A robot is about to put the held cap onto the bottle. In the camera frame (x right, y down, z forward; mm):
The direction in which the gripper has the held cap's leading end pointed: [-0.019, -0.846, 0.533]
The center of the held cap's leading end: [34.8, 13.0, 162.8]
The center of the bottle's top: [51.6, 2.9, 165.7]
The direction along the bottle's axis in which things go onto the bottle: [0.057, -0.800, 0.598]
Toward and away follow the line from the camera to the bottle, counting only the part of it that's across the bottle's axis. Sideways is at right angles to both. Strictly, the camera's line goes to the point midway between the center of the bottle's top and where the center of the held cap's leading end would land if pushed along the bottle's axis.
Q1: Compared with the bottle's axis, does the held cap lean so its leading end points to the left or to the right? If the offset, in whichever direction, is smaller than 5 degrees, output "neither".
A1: neither
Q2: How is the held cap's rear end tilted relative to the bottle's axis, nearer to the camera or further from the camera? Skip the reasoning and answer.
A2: Further
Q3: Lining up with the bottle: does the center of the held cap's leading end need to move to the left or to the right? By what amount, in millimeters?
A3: Right, 16.6 mm
